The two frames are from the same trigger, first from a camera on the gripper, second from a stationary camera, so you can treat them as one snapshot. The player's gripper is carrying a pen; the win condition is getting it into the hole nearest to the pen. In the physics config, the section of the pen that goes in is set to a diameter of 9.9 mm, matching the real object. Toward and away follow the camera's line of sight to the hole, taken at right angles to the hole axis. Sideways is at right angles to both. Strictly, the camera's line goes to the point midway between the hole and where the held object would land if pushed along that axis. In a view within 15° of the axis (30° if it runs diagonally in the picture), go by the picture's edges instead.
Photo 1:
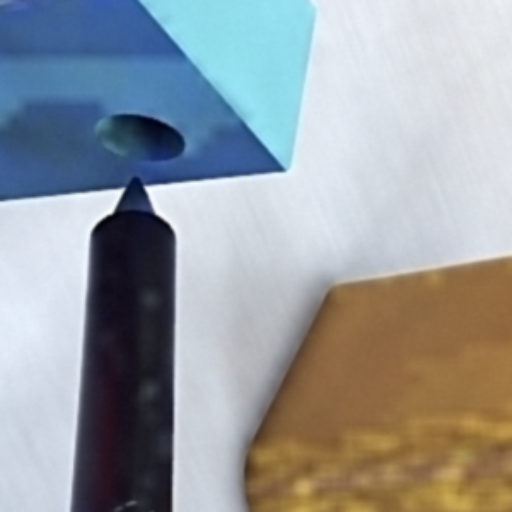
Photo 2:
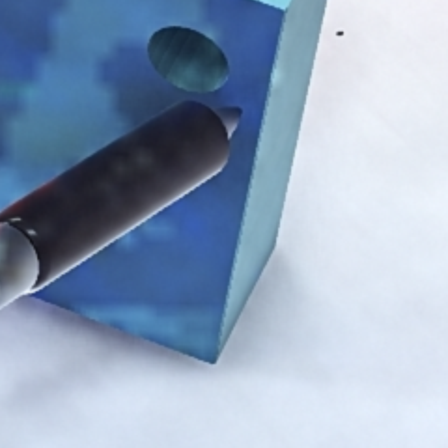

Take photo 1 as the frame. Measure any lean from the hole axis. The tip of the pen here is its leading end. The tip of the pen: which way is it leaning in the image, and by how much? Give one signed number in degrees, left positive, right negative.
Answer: 7°

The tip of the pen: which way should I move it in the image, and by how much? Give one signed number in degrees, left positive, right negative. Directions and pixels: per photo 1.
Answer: -7°

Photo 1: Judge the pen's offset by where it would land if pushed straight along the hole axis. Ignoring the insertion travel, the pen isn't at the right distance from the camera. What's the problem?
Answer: It's too far from the camera.

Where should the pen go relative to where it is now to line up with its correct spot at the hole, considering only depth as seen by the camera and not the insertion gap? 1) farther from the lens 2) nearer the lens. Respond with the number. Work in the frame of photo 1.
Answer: 2

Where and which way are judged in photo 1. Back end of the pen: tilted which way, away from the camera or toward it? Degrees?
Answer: Toward the camera, 22°

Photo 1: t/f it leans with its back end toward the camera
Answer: true
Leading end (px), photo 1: (135, 179)
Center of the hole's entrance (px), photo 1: (139, 138)
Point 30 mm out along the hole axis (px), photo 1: (85, 382)
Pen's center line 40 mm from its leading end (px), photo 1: (124, 442)
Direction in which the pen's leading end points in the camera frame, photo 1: [-0.08, -0.58, 0.81]
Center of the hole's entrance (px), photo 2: (188, 59)
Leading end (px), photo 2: (238, 110)
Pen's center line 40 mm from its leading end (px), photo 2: (66, 221)
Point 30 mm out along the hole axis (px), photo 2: (97, 224)
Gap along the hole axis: 0.8 mm
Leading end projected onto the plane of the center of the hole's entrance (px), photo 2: (241, 106)
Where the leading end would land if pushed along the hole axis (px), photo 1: (137, 174)

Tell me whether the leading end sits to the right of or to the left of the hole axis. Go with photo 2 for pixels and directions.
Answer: Right
